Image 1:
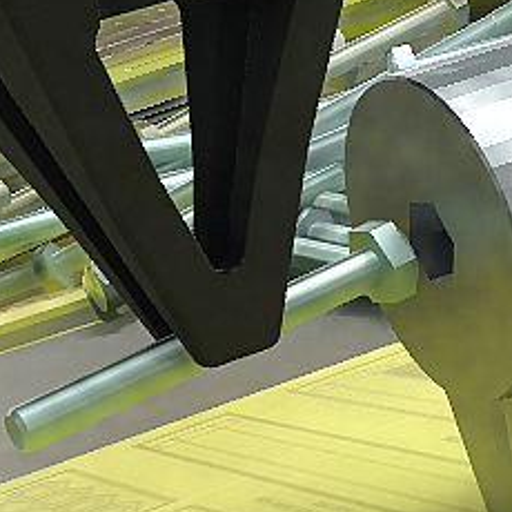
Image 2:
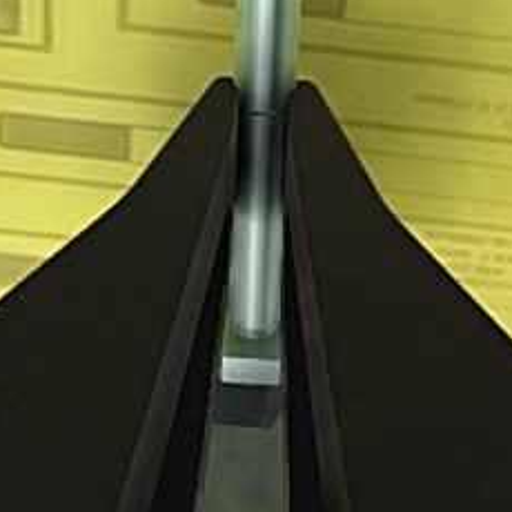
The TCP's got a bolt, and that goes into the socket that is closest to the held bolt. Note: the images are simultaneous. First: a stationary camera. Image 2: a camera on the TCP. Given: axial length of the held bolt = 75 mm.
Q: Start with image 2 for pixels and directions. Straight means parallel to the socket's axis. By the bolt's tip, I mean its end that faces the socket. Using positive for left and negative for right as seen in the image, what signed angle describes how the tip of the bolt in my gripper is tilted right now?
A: -3°

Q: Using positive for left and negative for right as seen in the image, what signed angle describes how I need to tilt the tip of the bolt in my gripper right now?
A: 3°

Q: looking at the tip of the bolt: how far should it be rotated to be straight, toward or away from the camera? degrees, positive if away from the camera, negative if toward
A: +5°

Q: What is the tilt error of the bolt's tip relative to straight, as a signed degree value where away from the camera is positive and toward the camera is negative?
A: -5°
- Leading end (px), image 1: [396, 255]
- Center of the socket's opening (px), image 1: [431, 242]
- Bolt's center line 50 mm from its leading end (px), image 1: [148, 370]
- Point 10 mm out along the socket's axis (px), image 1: [380, 259]
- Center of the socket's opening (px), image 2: [244, 377]
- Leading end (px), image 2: [252, 345]
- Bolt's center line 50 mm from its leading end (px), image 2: [266, 37]
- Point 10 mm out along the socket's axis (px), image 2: [250, 331]
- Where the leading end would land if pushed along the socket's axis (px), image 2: [249, 375]
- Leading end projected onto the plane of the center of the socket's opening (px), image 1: [429, 243]
